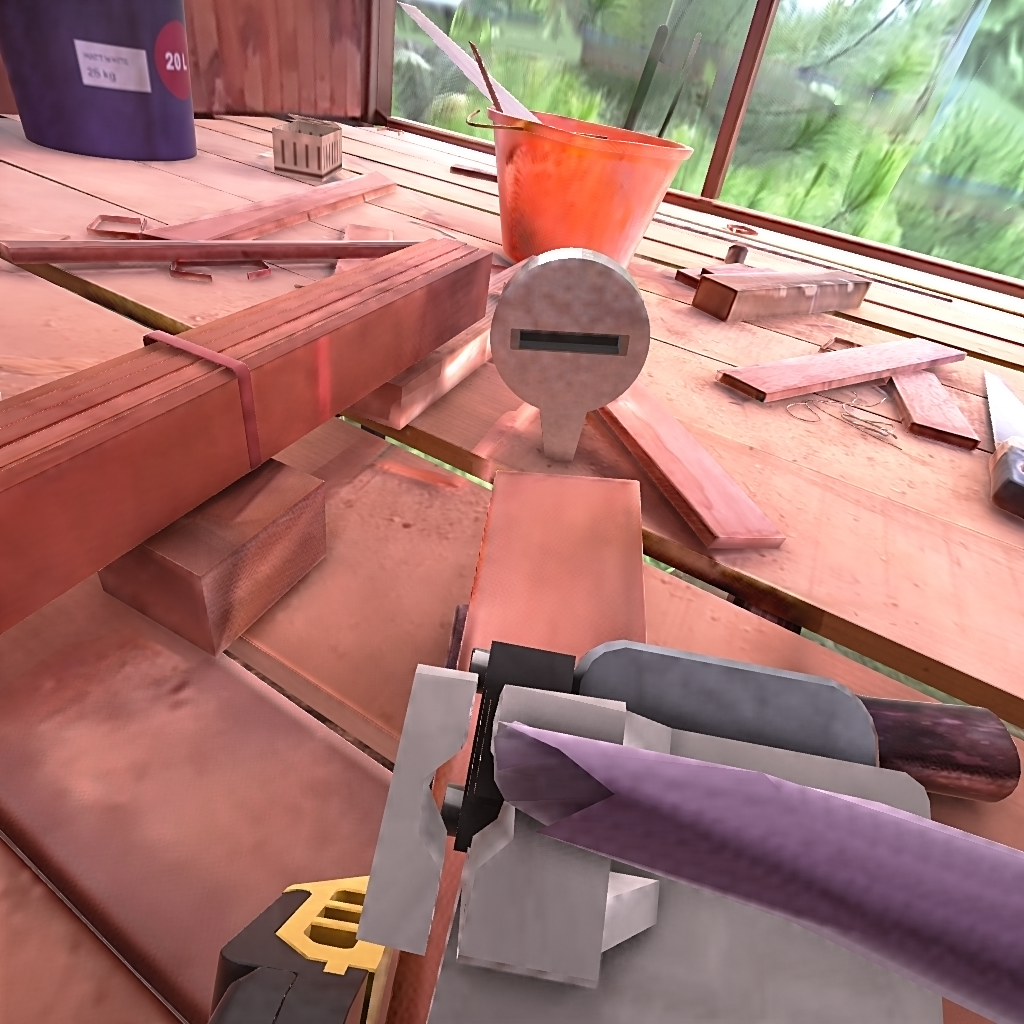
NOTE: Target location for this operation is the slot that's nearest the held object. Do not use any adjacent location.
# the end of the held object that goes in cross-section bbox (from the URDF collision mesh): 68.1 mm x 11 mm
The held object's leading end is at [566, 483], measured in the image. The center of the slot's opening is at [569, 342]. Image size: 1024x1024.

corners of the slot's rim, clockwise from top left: [518, 330], [621, 336], [619, 354], [518, 348]
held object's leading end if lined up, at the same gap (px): [566, 465]
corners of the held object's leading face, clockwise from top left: [496, 468], [639, 479], [636, 497], [496, 486]
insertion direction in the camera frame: [0.08, -0.58, 0.81]

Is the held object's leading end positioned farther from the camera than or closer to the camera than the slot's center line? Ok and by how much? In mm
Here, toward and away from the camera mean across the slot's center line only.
farther, 10.0 mm
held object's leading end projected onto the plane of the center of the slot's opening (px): [568, 356]
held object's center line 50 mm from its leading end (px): [563, 556]
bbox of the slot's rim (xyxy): [518, 330, 621, 354]
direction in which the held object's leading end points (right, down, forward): [0.10, -0.65, 0.75]

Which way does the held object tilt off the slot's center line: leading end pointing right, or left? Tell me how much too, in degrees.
right, 1°

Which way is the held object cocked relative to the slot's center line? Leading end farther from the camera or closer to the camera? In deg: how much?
closer, 5°
